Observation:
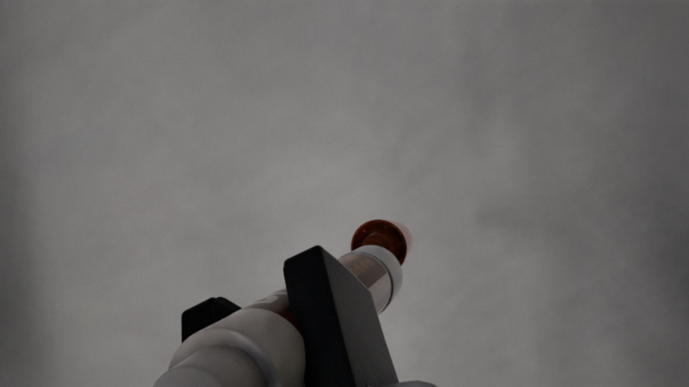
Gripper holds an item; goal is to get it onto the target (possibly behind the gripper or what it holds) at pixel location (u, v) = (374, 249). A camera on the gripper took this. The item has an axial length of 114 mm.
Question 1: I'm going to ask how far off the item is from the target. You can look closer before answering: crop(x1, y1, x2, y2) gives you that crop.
crop(310, 220, 430, 340)
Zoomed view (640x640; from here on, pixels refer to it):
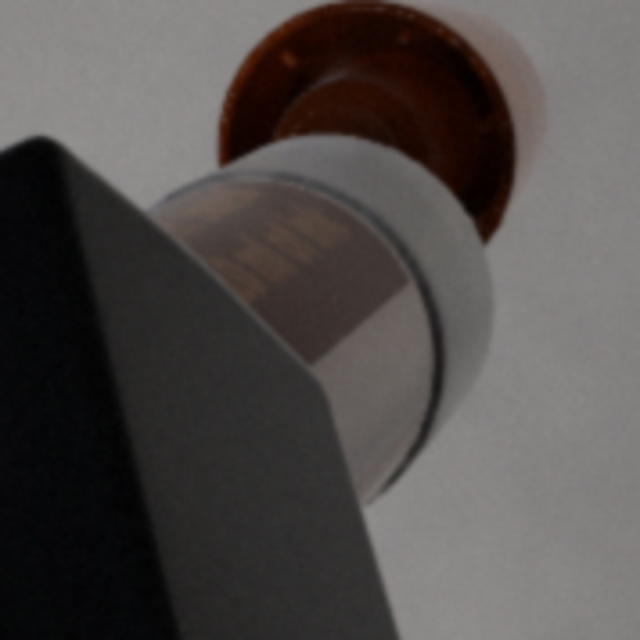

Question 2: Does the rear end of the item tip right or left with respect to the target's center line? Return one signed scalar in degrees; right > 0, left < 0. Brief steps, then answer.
Leading end at (331, 298)
10 mm back along its center line: (289, 331)
If it were straight, that would be at (287, 328)
The difference has a component of 1.4 px right
At about 19.2 px/mm, that's 1.4 / 19.2 = 0.1 mm
Its rear end leans asin(0.1 / 10) = 1° that way, so its leading end points left
Answer: 1

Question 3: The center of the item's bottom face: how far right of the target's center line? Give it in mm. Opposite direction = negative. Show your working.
Leading end at (331, 298), target at (343, 161)
Gap along the axis ≈ 10.0 mm
Pushed straight on, it lands at (369, 272)
Its miss has a component of 26.1 px right
Scale that way ≈ 17.15 px/mm
Offset = 26.1 / 17.15 = 1.5 mm
Answer: 1.5

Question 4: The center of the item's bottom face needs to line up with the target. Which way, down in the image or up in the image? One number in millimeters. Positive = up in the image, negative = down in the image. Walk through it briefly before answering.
Leading end at (331, 298), target at (343, 161)
Gap along the axis ≈ 10.0 mm
Pushed straight on, it lands at (369, 272)
Its miss has a component of 110.2 px down in the image
Scale that way ≈ 17.39 px/mm
Offset = 110.2 / 17.39 = 6.3 mm
Answer: 6.3

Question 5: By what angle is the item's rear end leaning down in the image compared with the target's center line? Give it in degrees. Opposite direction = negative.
1

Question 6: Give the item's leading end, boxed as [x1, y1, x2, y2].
[170, 133, 496, 463]

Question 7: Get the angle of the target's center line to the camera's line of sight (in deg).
14°

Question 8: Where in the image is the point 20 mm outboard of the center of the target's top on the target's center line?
(258, 203)

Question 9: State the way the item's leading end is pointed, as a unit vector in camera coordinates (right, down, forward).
[0.26, -0.03, 0.97]
